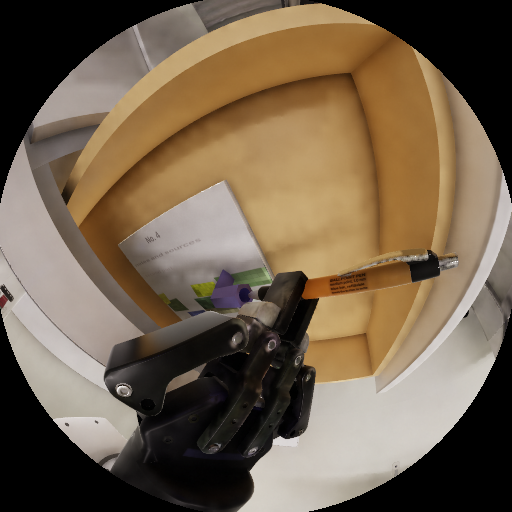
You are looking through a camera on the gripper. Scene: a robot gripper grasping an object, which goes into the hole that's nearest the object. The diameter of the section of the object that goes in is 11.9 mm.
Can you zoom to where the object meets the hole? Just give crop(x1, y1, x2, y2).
crop(200, 240, 300, 340)
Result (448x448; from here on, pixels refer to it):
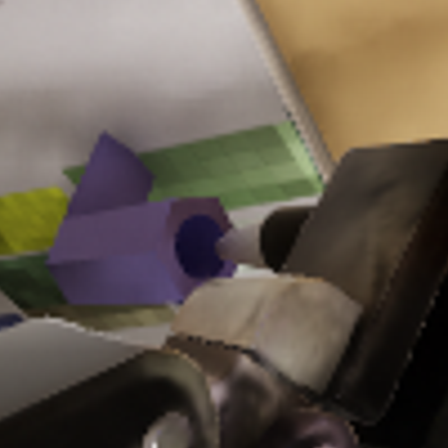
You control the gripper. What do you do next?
Swing the object's rear end 4° farther from the camera, pivoting on its leading end. Shift the object 3 mm farther from the camera. Then guide it straight in.
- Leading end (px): (222, 247)
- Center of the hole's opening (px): (201, 247)
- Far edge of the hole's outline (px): (226, 244)
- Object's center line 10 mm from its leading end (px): (258, 244)
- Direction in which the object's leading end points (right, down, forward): [-0.64, 0.22, 0.74]
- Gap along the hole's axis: 9 mm
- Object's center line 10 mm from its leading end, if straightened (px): (261, 243)
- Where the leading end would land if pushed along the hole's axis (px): (190, 251)
